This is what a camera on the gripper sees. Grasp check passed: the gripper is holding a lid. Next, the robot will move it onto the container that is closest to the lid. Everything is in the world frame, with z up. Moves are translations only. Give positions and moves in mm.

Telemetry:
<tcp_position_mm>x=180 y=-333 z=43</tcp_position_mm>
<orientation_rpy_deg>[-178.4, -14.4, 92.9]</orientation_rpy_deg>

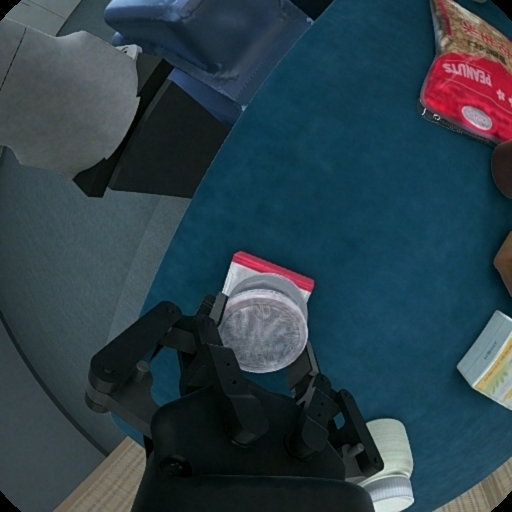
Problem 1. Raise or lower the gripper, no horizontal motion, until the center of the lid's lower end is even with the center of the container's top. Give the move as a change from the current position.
x=0 y=0 z=-9
